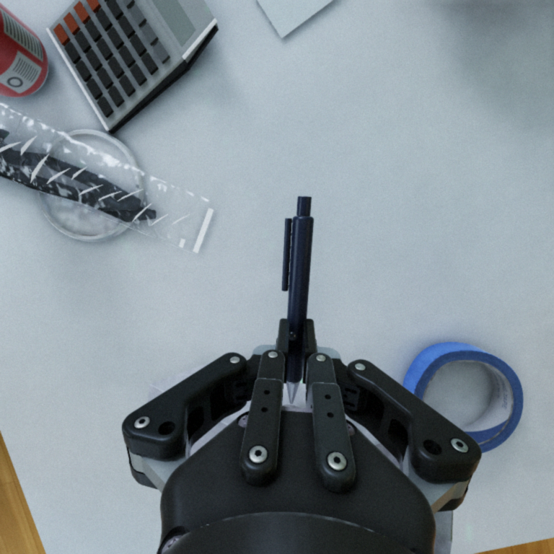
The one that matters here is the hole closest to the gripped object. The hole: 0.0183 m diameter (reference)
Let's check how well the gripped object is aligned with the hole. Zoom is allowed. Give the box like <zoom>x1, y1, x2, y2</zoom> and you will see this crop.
<zoom>240, 330, 340, 430</zoom>
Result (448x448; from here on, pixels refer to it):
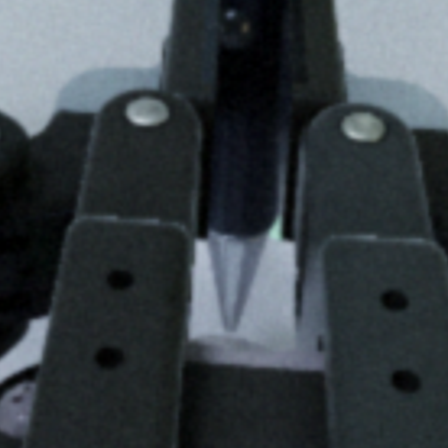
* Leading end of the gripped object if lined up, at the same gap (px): (232, 339)
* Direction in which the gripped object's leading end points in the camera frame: [-0.04, 0.97, 0.25]
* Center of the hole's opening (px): (229, 366)
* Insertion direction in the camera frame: [-0.10, 0.99, 0.08]
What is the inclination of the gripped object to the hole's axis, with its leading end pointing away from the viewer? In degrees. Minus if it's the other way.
10
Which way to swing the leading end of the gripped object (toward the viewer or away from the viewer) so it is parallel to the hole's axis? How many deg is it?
Toward, 10 degrees
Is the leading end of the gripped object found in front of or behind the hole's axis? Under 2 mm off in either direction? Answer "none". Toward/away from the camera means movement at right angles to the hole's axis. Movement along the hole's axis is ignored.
Behind
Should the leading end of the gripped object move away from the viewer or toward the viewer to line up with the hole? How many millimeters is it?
Toward, 3 mm
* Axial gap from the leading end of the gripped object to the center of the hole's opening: 4 mm
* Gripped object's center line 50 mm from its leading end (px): (249, 32)
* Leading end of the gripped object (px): (230, 329)
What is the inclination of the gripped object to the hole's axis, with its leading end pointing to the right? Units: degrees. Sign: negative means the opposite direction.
2
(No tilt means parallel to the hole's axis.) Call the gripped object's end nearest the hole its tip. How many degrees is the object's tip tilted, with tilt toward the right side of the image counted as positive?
2°
